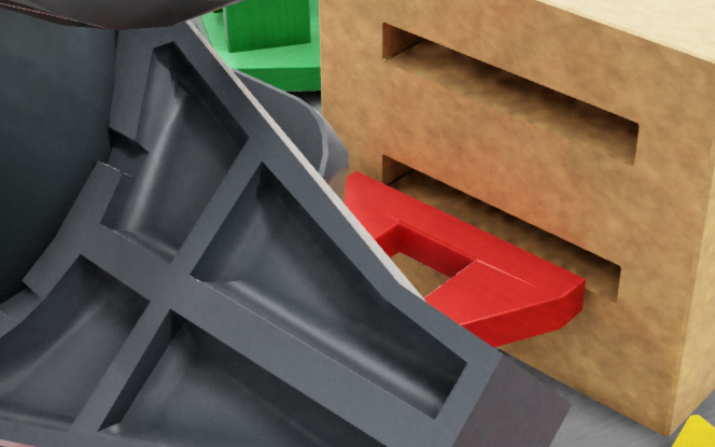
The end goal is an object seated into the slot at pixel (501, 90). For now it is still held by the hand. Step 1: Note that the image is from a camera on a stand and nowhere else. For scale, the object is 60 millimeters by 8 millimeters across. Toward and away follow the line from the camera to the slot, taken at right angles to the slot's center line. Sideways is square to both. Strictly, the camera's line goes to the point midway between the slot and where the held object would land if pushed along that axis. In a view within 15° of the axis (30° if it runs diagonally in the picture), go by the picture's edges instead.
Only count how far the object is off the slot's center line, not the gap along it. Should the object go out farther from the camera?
No
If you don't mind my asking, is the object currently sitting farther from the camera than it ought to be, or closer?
farther
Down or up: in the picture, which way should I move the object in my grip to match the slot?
up
